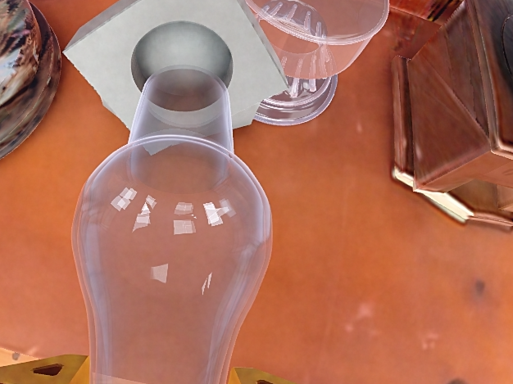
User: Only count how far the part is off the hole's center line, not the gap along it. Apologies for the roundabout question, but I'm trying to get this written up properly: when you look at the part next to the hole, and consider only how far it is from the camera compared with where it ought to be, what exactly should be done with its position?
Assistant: Move it closer to the camera
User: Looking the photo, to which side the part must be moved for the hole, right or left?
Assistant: Left
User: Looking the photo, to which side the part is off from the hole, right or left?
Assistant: Right
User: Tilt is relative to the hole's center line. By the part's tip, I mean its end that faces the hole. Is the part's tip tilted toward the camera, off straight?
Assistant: Yes.
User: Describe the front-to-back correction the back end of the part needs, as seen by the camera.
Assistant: Leaning toward the camera
